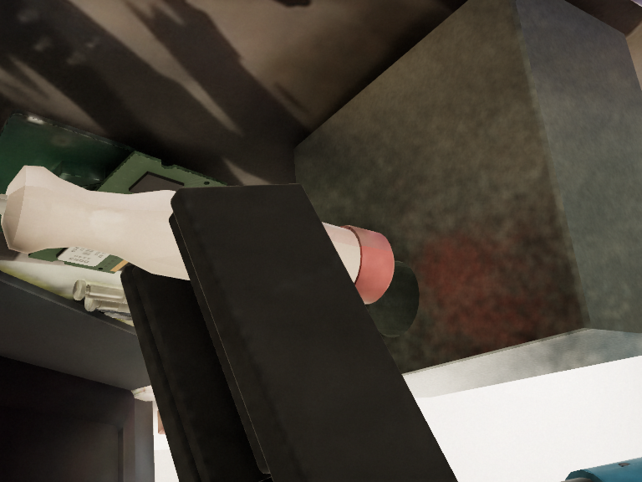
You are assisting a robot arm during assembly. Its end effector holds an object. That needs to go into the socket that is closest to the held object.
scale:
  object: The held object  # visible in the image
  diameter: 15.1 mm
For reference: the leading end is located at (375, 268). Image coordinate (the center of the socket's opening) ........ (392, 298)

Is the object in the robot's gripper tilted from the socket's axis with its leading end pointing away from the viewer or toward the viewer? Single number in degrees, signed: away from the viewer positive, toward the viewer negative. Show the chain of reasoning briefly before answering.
If it were straight, the object would be seen about 52° from end-on
It's seen about 52° from end-on
Its back end leans 52 - 52 = 0°
=> 0

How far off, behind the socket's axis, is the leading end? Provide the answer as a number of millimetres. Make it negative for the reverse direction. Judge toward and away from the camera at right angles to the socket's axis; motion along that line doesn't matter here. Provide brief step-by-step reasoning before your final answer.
Leading end at (375, 268), socket at (392, 298)
Gap along the axis ≈ 11.6 mm
Pushed straight in, it lands at (417, 274)
Its miss has a component of 21.7 px toward the viewer
Scale that way ≈ 3.04 px/mm
Offset = 21.7 / 3.04 = 7.1 mm
=> -7.1

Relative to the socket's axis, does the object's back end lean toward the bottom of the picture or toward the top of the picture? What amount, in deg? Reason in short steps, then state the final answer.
Leading end at (375, 268)
50 mm back along its center line: (132, 226)
If it were straight, that would be at (131, 235)
The difference has a component of 8.2 px toward the top of the picture
At about 6.23 px/mm, that's 8.2 / 6.23 = 1.3 mm
Its back end leans asin(1.3 / 50) = 1° that way, so its leading end points toward the bottom of the picture
=> up, 1°
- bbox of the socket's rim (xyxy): [368, 260, 419, 337]
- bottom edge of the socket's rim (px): (388, 337)
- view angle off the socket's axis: 50°
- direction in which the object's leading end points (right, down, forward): [0.83, 0.16, 0.53]
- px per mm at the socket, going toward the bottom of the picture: 4.5
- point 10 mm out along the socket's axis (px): (357, 295)
